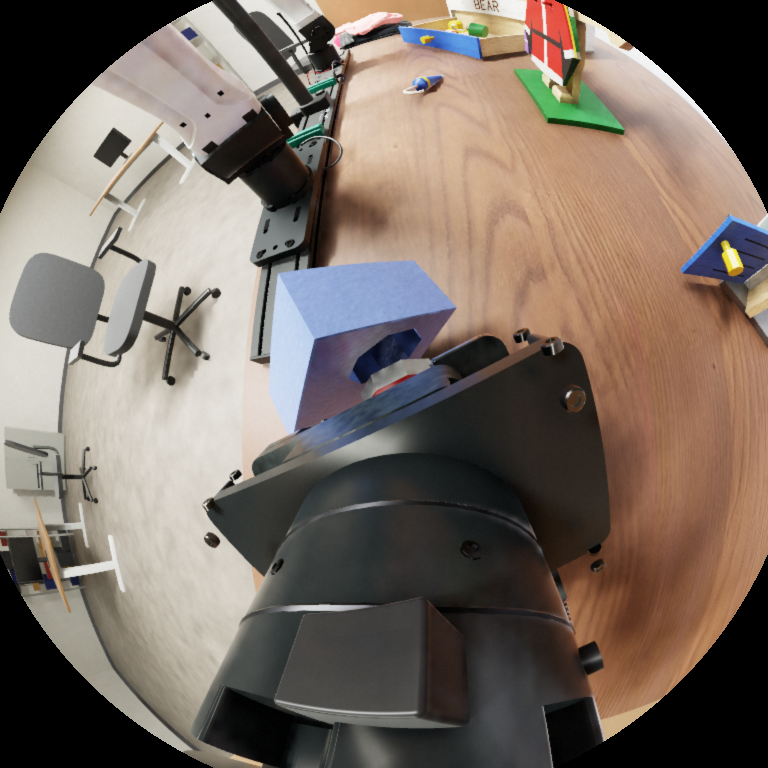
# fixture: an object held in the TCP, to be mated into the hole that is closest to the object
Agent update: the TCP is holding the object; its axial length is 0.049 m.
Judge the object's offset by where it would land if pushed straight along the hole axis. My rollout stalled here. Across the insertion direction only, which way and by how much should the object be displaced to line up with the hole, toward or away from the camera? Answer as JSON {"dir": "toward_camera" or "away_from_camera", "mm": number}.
{"dir": "toward_camera", "mm": 9.6}
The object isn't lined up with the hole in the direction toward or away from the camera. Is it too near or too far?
Too far
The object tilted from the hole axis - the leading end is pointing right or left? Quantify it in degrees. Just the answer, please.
right, 11°
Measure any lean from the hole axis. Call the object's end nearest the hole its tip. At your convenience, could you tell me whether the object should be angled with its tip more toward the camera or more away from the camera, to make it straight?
Toward
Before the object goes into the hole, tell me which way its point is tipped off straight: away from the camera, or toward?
Away
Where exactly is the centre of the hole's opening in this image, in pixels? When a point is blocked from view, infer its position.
(386,357)
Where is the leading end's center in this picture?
(399,381)
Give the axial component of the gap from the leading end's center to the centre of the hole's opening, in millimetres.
11.5 mm
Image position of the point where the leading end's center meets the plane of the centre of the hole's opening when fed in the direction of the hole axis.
(388,364)
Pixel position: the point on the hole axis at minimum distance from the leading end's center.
(398,375)
